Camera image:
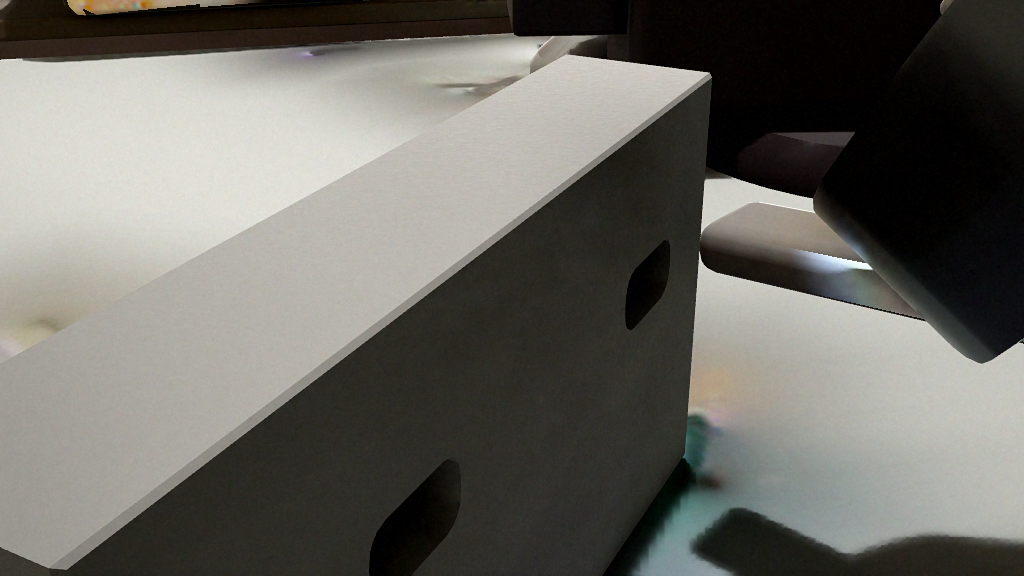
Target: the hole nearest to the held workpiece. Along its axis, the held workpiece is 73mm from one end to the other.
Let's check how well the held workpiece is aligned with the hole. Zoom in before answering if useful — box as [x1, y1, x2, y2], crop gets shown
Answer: [540, 40, 970, 470]
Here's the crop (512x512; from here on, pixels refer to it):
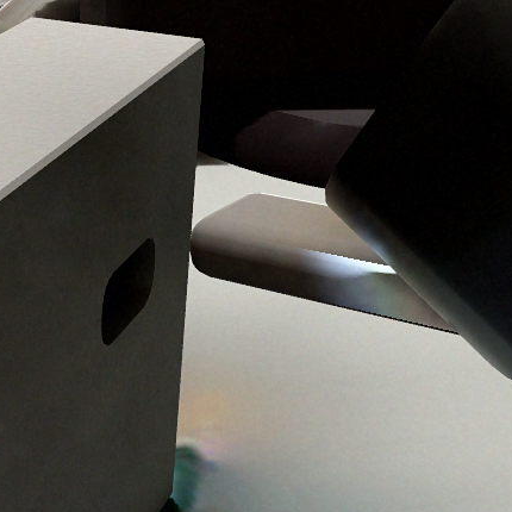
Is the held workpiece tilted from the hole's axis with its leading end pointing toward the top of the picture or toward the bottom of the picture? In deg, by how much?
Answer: 1 degree up
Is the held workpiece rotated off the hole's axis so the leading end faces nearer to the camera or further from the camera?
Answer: Further
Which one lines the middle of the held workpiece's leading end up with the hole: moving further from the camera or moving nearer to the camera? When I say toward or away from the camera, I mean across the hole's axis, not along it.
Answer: Nearer
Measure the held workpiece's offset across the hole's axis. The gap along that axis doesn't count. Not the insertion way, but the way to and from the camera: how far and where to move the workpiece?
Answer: 7 mm closer to the camera
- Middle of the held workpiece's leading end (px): (214, 229)
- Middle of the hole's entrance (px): (129, 290)
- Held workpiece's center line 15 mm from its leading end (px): (324, 252)
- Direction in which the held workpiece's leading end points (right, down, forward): [-0.75, -0.21, 0.63]
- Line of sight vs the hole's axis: 72 degrees
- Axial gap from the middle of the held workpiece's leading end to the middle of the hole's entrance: 7 mm
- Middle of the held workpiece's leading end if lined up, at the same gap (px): (184, 302)
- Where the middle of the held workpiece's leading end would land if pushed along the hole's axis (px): (160, 219)
